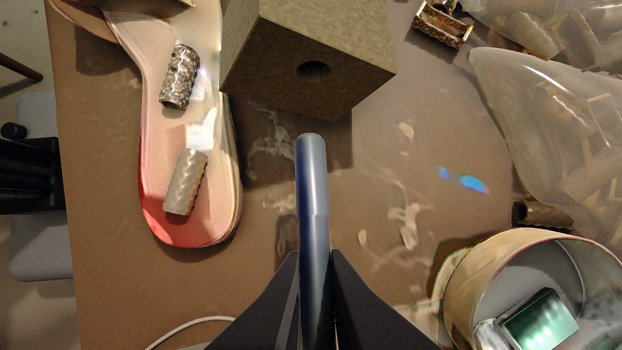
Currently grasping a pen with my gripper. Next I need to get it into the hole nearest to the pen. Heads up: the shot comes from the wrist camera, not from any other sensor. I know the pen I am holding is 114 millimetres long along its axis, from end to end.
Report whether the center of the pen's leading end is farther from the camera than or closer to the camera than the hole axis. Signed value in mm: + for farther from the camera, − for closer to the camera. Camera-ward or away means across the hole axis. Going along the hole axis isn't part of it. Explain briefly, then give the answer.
Leading end at [309, 137], hole at [313, 72]
Gap along the axis ≈ 26.5 mm
Pushed straight in, it lands at [306, 85]
Its miss has a component of 12.7 px farther from the camera
Scale that way ≈ 1.42 px/mm
Offset = 12.7 / 1.42 = 8.9 mm
So: 8.9
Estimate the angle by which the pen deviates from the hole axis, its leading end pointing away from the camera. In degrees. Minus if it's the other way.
1
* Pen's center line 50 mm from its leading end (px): [315, 258]
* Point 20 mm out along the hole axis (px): [315, 113]
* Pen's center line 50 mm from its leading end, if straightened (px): [316, 258]
